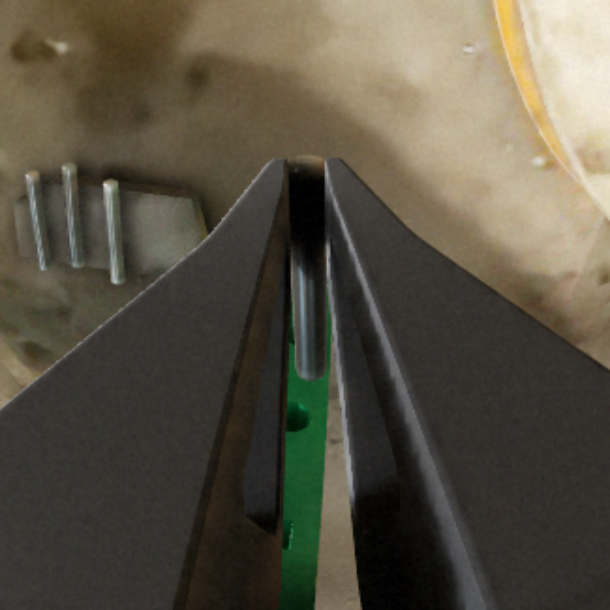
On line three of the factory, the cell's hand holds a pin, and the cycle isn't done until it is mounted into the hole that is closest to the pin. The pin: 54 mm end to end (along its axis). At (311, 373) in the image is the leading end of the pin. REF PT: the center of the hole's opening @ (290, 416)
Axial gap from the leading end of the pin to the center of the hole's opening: 21 mm

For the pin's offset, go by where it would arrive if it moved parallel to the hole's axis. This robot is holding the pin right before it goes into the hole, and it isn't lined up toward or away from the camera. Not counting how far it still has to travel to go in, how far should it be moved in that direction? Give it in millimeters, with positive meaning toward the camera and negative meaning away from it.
-3 mm

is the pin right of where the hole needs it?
yes

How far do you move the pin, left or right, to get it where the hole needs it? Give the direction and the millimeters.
4 mm left

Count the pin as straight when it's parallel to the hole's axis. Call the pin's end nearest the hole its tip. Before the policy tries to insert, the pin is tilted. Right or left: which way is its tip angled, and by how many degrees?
Right, 6.2 degrees

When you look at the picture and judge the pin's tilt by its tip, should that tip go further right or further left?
The tip should go further left.
